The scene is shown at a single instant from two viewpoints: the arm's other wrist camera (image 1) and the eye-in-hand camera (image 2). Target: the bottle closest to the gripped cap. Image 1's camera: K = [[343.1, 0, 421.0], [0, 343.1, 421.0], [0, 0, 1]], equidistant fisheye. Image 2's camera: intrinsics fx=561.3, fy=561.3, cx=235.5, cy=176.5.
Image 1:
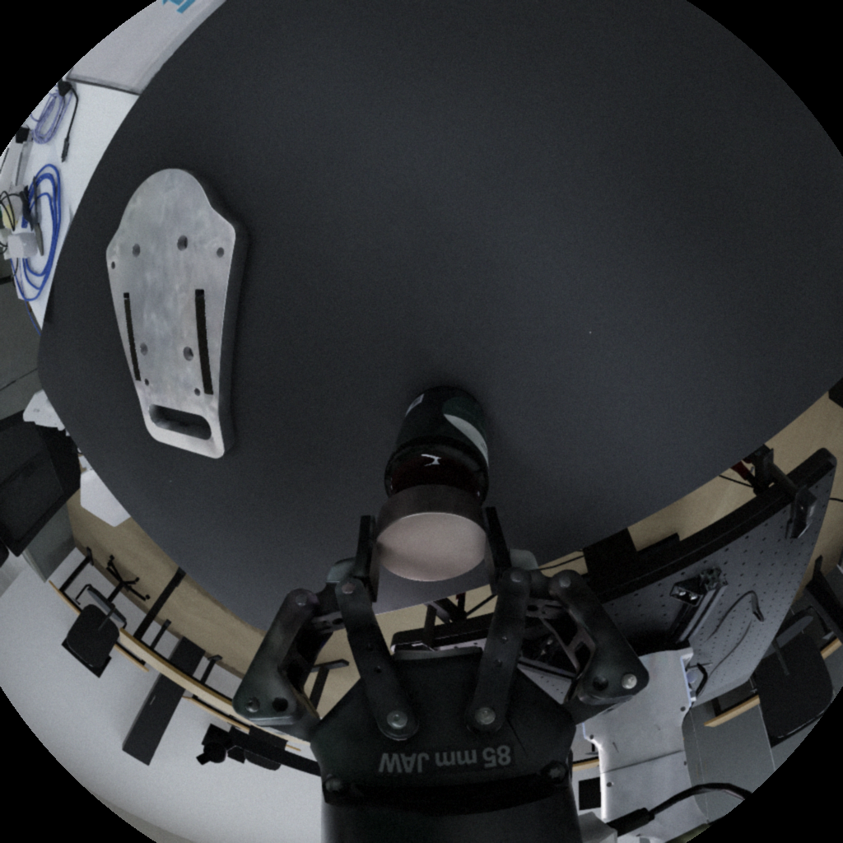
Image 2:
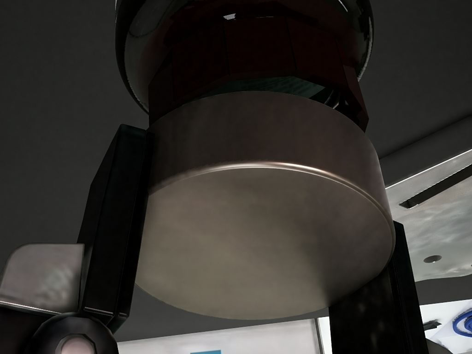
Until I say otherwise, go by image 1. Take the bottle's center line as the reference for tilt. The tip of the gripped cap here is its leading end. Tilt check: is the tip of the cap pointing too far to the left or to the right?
left

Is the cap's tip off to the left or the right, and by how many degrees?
The left, 9°

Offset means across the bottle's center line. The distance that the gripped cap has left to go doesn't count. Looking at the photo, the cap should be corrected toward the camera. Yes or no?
No

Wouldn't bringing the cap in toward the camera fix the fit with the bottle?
No

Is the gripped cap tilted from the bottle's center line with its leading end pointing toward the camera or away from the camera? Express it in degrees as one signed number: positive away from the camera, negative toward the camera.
-3

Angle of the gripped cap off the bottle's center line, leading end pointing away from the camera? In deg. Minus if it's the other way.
-3
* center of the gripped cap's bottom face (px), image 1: (430, 523)
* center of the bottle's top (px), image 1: (430, 517)
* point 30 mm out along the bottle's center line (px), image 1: (423, 559)
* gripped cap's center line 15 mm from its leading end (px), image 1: (431, 546)
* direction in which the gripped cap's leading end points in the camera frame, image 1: [-0.02, -0.52, 0.85]
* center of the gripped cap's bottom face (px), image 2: (252, 186)
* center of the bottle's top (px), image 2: (259, 145)
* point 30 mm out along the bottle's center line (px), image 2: (278, 271)
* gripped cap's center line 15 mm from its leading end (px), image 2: (253, 244)
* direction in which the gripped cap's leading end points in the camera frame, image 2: [0.00, -0.76, 0.65]
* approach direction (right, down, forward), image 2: [-0.10, -0.84, 0.54]
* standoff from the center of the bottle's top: 8.7 mm
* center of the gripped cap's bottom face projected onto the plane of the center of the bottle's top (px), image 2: (247, 153)
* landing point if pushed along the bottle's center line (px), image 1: (432, 512)

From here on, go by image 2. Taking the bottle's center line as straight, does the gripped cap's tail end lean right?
no

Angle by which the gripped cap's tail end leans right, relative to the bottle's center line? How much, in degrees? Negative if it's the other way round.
-5
